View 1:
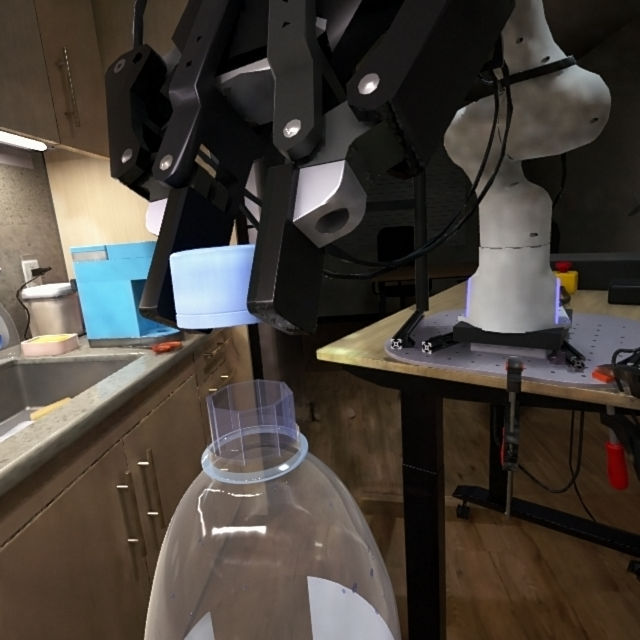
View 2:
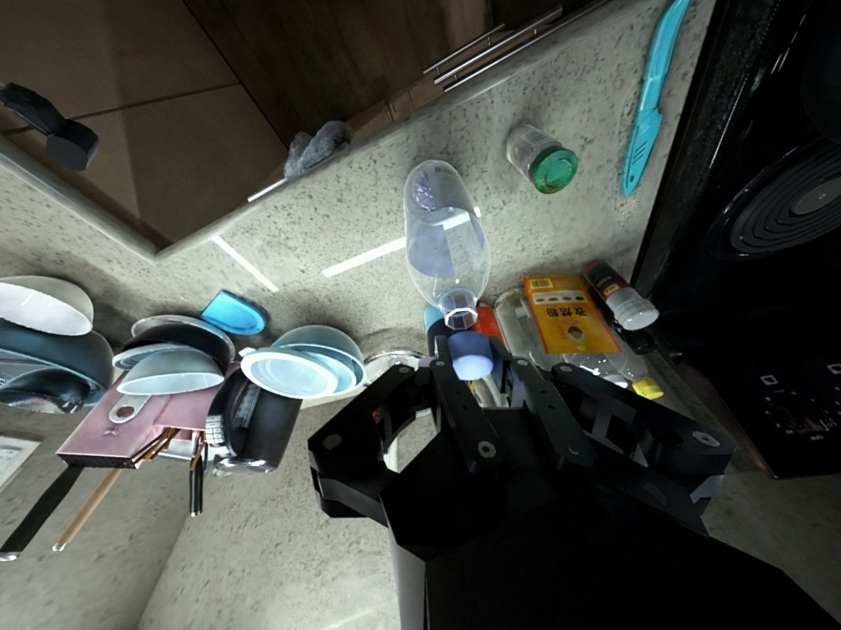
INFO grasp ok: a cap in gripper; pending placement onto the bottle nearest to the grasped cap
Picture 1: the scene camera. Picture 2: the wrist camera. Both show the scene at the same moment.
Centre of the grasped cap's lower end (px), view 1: (236, 319)
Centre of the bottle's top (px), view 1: (249, 394)
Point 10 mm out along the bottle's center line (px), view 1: (245, 361)
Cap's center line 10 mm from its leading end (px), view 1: (231, 282)
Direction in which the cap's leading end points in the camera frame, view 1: [0.10, 0.99, 0.13]
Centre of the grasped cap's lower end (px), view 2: (466, 345)
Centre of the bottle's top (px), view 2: (461, 319)
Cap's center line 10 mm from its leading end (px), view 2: (468, 357)
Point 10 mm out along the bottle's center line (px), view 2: (463, 330)
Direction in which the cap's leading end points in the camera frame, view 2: [0.00, -0.69, 0.72]
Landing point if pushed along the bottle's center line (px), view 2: (461, 321)
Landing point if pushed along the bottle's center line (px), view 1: (245, 397)

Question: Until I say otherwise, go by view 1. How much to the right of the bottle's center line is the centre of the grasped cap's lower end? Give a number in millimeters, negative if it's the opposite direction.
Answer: -1.0

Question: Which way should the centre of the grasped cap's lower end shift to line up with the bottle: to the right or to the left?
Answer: Right

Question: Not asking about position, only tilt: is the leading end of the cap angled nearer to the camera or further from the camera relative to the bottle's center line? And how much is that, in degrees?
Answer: 5 degrees nearer

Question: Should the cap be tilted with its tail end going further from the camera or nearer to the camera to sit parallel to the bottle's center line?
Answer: Nearer

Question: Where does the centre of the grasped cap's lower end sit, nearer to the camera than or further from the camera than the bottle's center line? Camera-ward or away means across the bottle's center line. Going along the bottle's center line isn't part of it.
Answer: Nearer

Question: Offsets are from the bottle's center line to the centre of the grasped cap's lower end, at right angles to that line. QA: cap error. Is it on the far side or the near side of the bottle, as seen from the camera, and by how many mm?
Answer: Near side, 1.3 mm

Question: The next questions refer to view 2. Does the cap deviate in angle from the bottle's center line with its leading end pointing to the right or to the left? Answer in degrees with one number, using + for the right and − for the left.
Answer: 2
